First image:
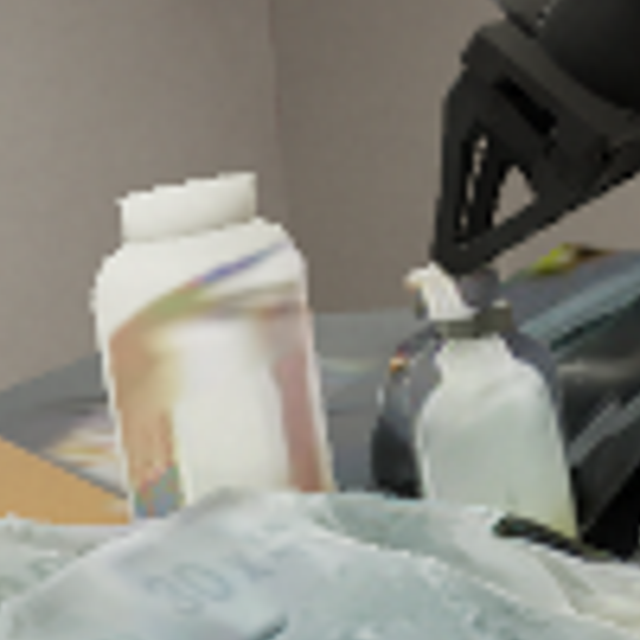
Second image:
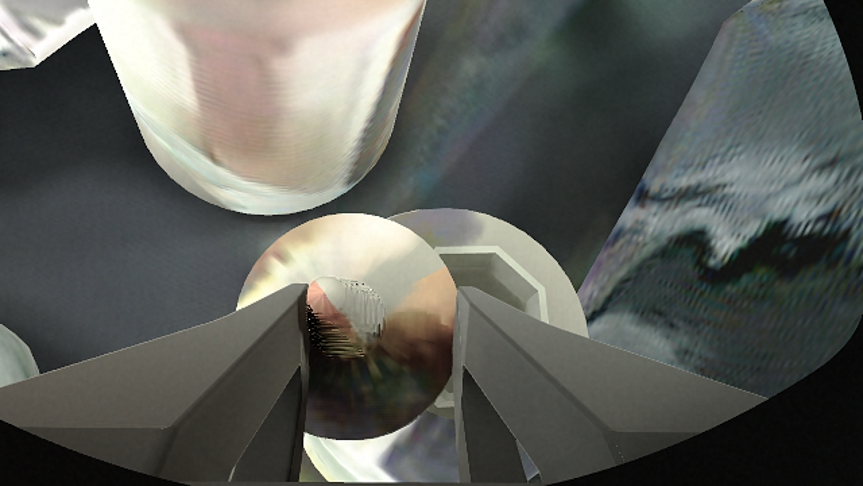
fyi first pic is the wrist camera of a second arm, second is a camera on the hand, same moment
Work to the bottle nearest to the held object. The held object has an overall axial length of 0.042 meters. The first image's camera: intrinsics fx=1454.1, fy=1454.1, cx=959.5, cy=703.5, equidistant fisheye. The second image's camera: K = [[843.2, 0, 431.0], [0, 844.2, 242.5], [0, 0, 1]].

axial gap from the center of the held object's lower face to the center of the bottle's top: 4.8 mm

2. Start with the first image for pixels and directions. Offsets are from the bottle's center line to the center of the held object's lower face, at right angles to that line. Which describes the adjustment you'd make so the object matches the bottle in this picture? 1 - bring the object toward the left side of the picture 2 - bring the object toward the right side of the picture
2

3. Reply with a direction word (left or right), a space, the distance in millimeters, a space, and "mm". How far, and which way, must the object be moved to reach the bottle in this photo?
right 7.4 mm
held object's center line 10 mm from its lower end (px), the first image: x=452, y=281
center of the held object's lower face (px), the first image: x=455, y=304
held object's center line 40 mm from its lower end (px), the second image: x=326, y=294
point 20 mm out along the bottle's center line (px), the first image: x=469, y=259
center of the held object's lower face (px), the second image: x=356, y=333

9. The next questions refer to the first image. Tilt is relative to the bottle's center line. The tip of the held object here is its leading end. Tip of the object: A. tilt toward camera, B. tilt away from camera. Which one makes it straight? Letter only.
A

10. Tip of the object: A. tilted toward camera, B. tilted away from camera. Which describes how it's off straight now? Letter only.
B
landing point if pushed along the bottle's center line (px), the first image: x=456, y=316
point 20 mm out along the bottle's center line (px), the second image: x=498, y=295
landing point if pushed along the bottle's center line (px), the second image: x=354, y=338
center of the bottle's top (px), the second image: x=473, y=320

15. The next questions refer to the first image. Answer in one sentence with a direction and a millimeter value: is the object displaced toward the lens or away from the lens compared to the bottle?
It is displaced 21.4 mm toward the lens.

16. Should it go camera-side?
No.
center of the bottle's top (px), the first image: x=473, y=306

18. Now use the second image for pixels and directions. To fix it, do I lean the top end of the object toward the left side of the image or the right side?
Right side

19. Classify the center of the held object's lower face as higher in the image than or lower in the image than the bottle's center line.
lower

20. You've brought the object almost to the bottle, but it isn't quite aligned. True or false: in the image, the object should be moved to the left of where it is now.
False

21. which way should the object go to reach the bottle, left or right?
right
